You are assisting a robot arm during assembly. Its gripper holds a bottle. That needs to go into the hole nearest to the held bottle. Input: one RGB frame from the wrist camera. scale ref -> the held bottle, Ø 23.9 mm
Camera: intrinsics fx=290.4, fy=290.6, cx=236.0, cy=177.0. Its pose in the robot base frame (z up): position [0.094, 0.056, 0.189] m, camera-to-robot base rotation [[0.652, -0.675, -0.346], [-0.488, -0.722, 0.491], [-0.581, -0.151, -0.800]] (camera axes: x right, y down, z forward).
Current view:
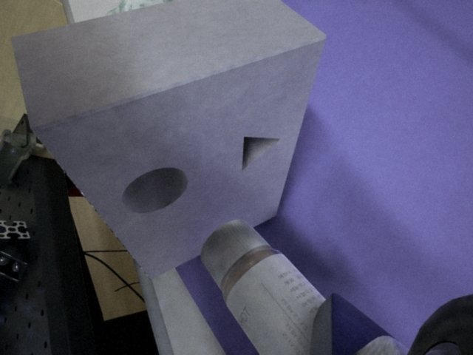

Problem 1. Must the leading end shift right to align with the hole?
No
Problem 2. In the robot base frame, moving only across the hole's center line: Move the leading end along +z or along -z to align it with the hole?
+z
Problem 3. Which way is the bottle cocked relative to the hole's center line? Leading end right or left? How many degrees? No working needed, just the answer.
7.6° left
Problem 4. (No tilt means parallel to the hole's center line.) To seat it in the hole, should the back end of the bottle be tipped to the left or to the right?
left
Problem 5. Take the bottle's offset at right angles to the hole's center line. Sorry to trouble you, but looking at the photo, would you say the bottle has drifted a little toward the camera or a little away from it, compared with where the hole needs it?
away
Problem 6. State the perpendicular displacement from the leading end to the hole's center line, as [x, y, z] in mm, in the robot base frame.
[-10.4, 0.0, 9.3]
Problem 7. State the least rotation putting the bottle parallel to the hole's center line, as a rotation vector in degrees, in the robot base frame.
[3, 0, -12]
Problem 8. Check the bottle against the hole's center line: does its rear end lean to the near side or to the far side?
Near side
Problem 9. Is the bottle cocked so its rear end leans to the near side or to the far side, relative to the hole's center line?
Near side
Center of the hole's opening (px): (156, 191)
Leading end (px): (224, 241)
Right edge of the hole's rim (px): (187, 176)
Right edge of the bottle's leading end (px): (248, 224)
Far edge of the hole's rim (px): (166, 206)
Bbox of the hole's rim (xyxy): [121, 167, 188, 213]
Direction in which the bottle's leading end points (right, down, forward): [-0.58, -0.56, 0.59]
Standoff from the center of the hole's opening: 31 mm
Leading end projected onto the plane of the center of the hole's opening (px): (188, 177)
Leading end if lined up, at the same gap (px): (188, 259)
